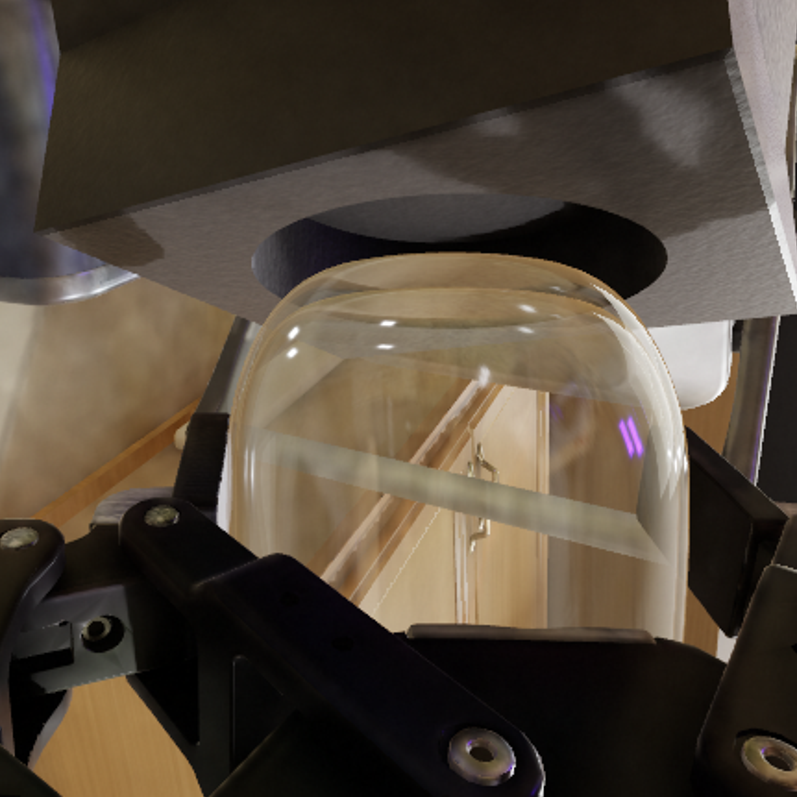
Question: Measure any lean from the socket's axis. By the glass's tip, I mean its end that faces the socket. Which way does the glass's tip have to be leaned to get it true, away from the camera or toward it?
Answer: Away
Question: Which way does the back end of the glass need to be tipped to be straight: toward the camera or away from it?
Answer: The back end needs to be tipped toward the camera.
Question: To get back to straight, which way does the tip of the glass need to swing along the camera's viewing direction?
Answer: Away from the camera
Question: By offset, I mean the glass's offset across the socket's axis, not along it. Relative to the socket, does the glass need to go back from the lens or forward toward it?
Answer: Back from the lens, 13 mm.
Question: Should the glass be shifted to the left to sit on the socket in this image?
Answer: No
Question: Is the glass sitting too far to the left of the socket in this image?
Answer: Yes
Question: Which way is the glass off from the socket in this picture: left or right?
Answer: left
